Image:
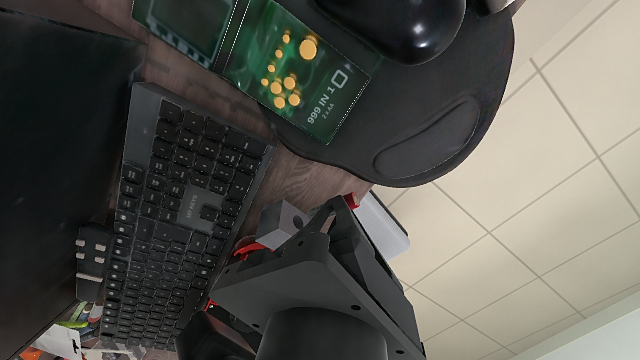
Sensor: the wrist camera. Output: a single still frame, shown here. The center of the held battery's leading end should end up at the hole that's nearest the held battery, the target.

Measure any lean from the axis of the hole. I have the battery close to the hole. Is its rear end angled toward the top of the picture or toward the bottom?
Bottom

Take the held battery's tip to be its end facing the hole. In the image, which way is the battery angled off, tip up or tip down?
Tip up

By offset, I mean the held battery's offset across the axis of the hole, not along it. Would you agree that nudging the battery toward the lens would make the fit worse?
Yes

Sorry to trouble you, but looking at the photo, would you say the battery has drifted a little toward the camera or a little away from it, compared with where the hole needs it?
toward

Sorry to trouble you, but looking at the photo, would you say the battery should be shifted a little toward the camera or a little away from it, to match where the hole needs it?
away
